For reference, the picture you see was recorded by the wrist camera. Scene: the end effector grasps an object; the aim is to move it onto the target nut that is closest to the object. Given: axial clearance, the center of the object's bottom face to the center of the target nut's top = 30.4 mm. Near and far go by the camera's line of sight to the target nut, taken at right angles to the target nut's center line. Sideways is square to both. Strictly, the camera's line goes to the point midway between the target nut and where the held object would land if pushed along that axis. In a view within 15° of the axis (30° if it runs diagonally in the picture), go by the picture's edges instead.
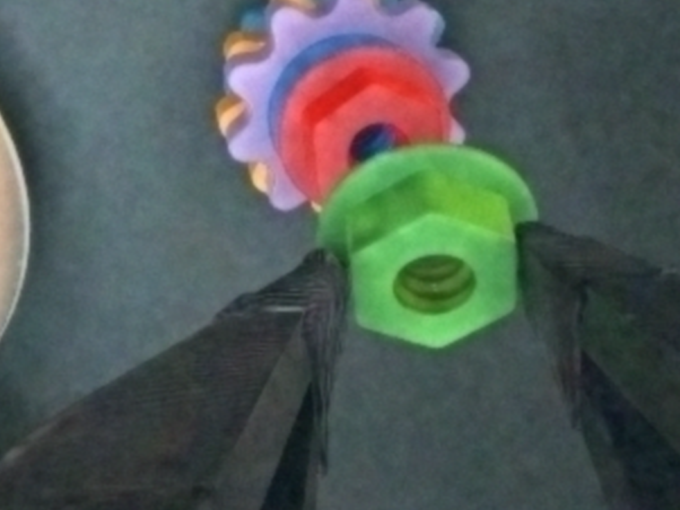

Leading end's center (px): (426, 227)
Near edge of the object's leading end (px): (374, 151)
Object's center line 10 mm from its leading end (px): (432, 271)
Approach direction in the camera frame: [-0.26, -0.36, 0.90]
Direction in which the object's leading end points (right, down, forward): [-0.08, -0.59, 0.81]
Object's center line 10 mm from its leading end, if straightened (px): (444, 257)
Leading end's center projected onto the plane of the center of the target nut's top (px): (381, 155)

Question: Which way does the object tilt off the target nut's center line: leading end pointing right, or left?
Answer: Right

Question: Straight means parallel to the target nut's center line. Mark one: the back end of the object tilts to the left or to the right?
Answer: left

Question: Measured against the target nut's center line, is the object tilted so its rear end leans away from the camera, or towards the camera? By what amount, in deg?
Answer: Away, 7.9°

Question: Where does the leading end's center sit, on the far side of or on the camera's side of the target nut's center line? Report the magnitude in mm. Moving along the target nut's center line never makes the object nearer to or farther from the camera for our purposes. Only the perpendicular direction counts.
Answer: Far side, 0.3 mm
